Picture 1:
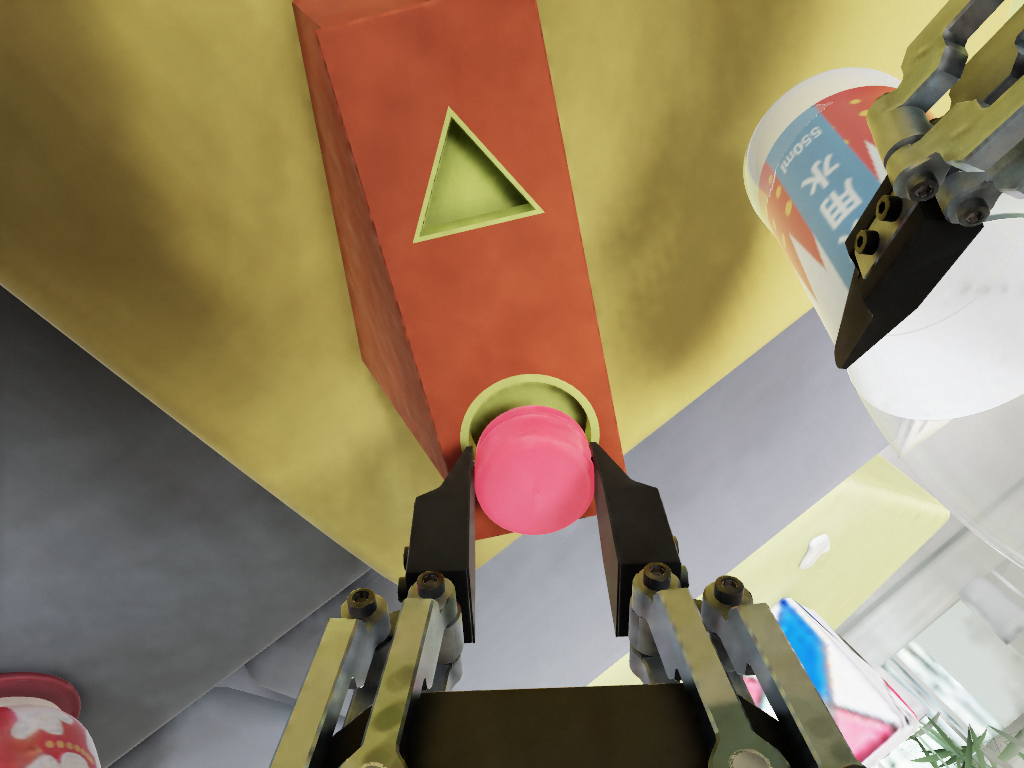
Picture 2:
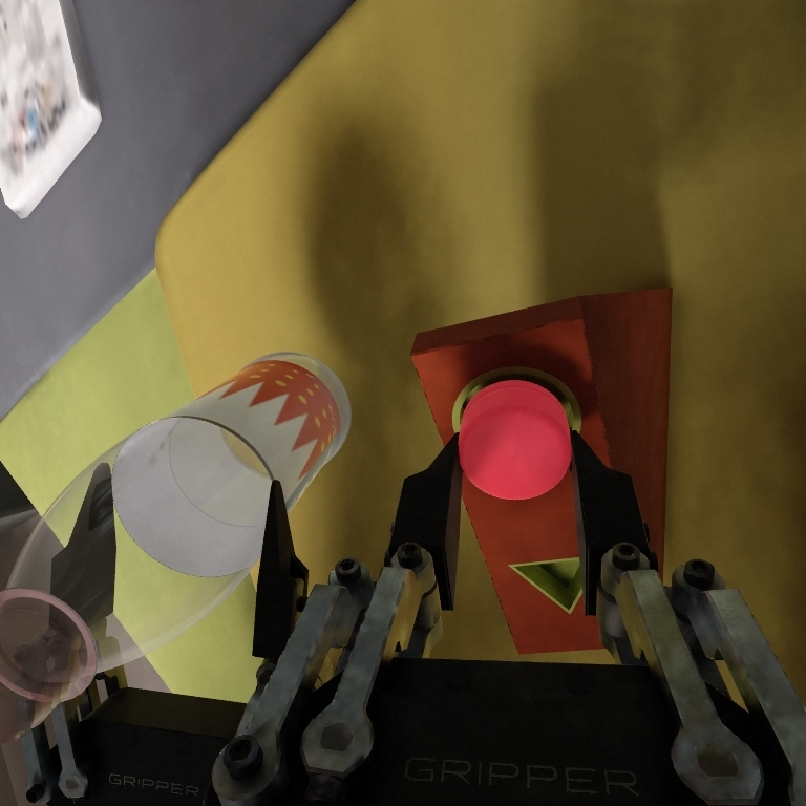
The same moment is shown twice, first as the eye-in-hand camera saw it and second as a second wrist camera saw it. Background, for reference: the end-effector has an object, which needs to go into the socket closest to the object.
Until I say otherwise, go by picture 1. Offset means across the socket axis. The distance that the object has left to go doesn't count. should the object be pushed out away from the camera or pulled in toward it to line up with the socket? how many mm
pulled in toward the camera, 2.2 mm

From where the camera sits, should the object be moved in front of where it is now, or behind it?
in front

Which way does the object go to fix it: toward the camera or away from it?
Toward the camera, 2.2 mm.

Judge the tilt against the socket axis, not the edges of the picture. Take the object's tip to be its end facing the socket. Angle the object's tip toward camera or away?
away

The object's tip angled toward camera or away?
toward
